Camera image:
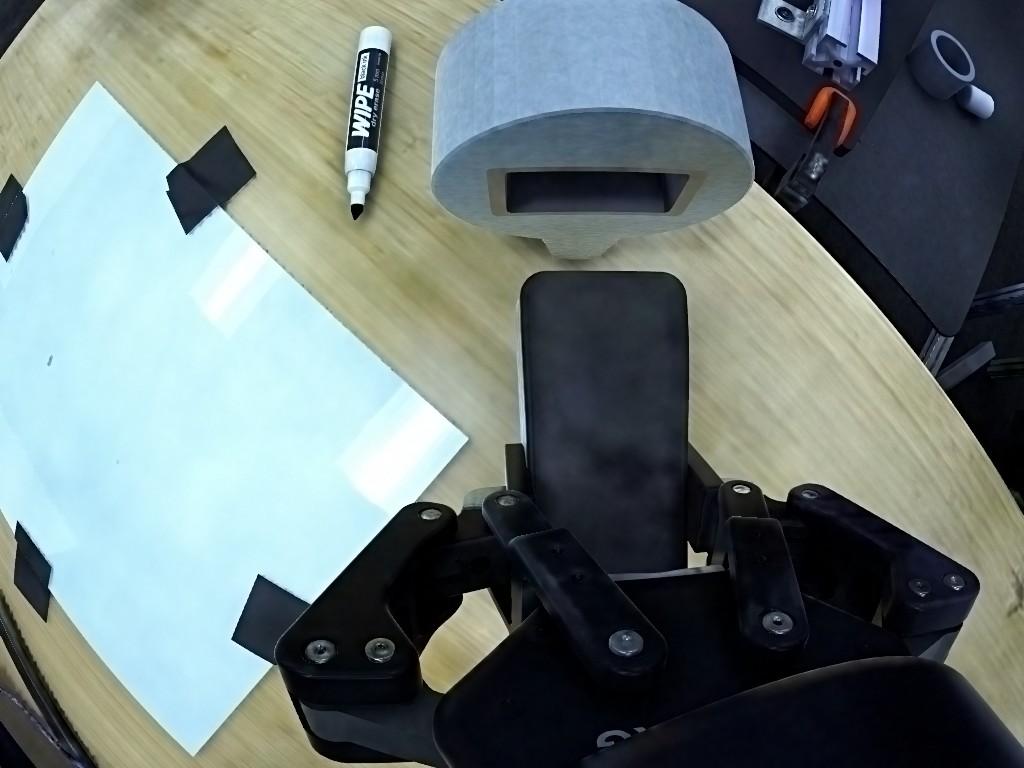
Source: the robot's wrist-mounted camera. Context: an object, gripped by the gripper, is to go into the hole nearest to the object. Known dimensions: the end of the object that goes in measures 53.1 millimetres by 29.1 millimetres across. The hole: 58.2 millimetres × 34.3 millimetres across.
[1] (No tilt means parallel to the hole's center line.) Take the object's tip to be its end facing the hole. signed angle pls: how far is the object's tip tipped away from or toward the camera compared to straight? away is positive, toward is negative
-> +1.9°
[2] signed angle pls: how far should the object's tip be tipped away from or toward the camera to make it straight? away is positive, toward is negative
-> -1.9°
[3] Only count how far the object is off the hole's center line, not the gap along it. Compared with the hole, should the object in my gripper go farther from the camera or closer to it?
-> It should go closer to the camera.
